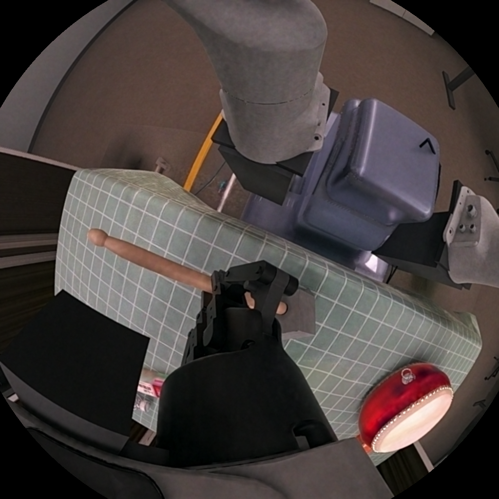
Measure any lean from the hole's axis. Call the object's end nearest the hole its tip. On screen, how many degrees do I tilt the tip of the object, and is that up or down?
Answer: 3°, down

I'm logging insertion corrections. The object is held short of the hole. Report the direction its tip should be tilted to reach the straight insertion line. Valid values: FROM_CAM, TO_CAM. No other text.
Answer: TO_CAM

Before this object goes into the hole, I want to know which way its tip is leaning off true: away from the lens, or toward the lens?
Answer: Away from the lens

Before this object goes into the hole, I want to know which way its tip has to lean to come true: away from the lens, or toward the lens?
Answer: Toward the lens
